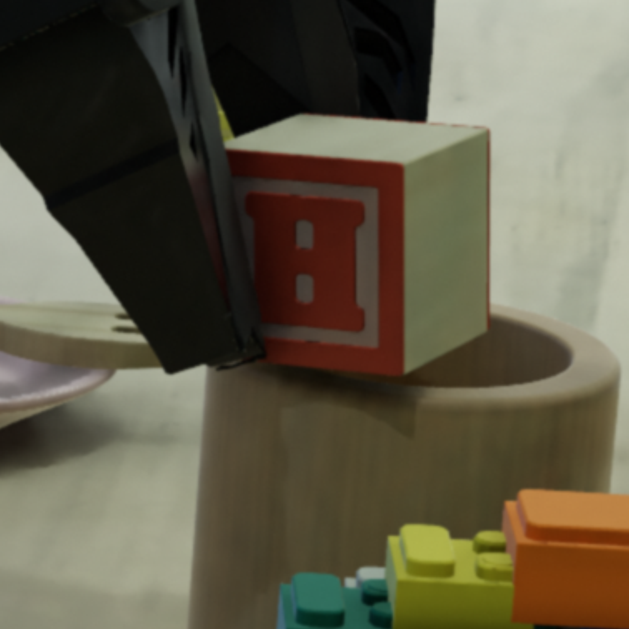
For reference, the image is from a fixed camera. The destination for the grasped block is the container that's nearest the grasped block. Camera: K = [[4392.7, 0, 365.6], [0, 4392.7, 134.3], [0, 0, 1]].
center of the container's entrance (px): (415, 342)
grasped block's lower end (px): (350, 344)
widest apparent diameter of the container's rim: 315 px
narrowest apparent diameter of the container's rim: 82 px
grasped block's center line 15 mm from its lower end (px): (350, 237)
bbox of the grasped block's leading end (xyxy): [207, 313, 490, 377]
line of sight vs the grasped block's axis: 77 deg
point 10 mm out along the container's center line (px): (421, 273)
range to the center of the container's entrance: 62.0 cm
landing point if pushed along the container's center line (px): (348, 365)
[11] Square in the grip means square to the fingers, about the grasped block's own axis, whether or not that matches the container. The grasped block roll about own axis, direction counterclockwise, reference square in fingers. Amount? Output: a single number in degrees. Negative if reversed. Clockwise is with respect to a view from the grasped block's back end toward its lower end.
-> -1
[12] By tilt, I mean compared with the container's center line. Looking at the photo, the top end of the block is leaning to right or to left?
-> left
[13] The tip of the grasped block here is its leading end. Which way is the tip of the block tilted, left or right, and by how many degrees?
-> Right, 5 degrees
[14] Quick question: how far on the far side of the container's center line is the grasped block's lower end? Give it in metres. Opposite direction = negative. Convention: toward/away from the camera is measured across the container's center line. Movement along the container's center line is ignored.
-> -0.0150
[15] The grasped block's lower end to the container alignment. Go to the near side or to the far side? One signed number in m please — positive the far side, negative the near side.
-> 0.0150
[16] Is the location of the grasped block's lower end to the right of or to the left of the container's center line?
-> left
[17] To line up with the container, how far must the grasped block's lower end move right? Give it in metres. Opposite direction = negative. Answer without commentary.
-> 0.0090
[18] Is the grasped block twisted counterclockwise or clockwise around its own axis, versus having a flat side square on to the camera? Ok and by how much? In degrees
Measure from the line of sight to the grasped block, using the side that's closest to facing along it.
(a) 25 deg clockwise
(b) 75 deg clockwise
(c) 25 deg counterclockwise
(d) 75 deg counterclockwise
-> a
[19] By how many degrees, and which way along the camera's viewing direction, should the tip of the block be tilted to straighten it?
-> 2° away from the camera
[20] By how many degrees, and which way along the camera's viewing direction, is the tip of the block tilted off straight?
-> 2° toward the camera
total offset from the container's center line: 0.0175 m
